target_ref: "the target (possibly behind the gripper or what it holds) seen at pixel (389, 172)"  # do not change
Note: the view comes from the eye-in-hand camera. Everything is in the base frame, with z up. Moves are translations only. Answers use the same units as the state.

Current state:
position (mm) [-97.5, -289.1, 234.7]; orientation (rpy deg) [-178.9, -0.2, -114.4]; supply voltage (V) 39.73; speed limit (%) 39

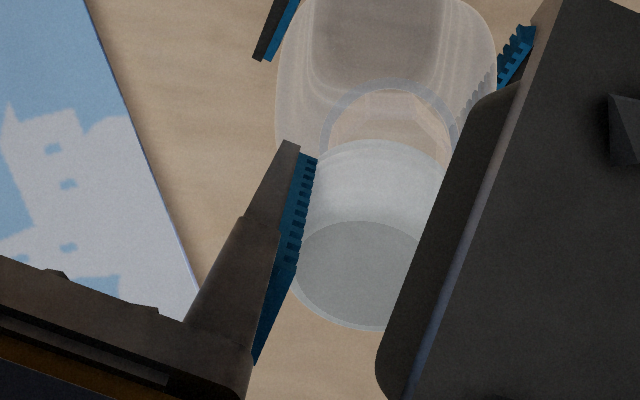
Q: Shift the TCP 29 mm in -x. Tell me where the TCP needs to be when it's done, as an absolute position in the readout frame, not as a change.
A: [-126.5, -289.1, 234.7]
